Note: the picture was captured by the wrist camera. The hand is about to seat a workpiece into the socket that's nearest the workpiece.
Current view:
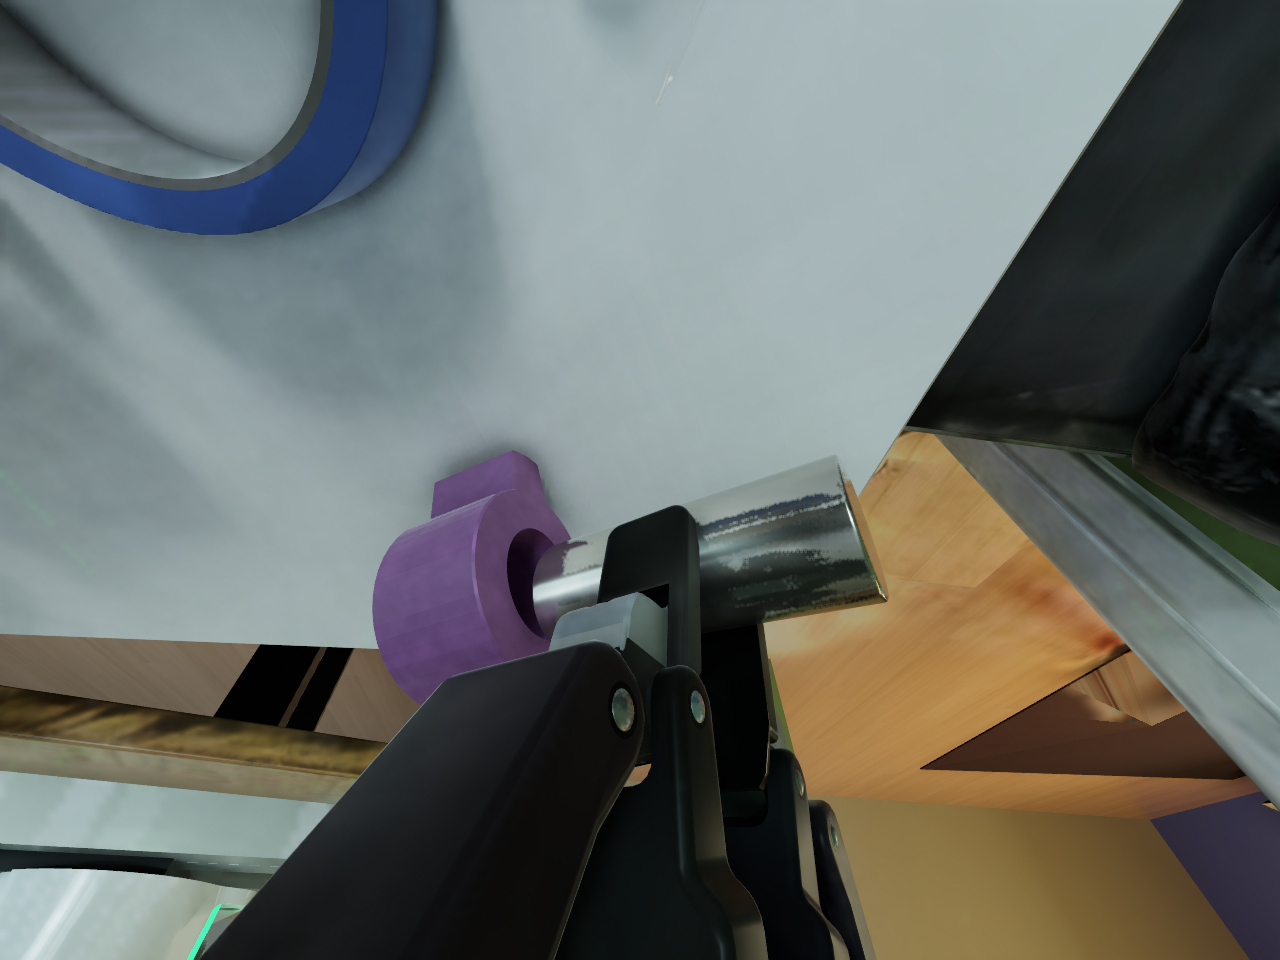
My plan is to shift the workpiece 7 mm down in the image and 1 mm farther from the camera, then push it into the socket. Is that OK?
No. That move goes the wrong way. Tilt the workpiece's back end 12 deg farther from the camera, pivoting on its leading end. Move the workpiece 7 mm up in the image and 1 mm farther from the camera. Then push it straight in.
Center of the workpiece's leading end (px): [570, 596]
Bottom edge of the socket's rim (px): [556, 637]
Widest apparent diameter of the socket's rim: 114 px
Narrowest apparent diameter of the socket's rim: 60 px
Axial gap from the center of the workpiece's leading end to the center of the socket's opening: 8 mm
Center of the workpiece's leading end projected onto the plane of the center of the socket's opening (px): [546, 604]
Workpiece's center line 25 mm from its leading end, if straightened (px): [647, 573]
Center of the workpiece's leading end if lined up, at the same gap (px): [566, 574]
